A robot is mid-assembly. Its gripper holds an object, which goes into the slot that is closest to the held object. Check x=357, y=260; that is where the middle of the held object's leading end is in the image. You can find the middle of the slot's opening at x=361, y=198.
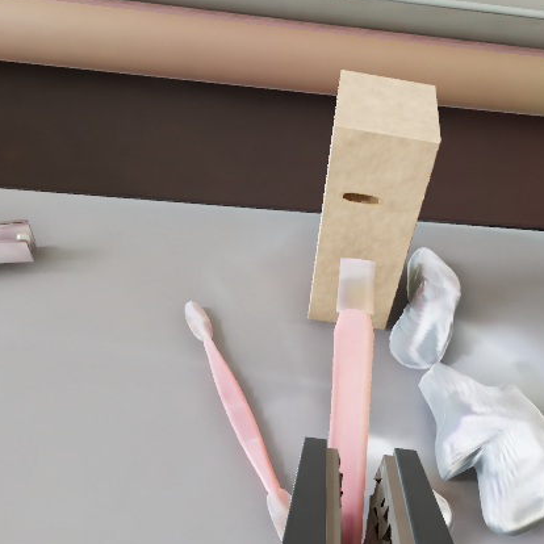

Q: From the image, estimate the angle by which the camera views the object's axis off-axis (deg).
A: 53
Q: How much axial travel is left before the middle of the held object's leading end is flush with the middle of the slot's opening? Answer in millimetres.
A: 22 mm
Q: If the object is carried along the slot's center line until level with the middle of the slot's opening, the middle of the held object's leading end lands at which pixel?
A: x=360, y=209
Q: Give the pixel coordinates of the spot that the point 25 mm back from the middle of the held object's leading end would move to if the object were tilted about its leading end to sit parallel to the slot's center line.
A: x=353, y=335
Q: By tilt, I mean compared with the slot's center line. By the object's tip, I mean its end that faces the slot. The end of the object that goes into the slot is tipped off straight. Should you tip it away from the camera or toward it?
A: away
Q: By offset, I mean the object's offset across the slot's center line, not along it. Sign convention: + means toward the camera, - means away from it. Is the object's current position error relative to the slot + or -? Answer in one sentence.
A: The error is -.
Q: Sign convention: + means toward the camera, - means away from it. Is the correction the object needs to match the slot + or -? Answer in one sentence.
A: The correction is +.
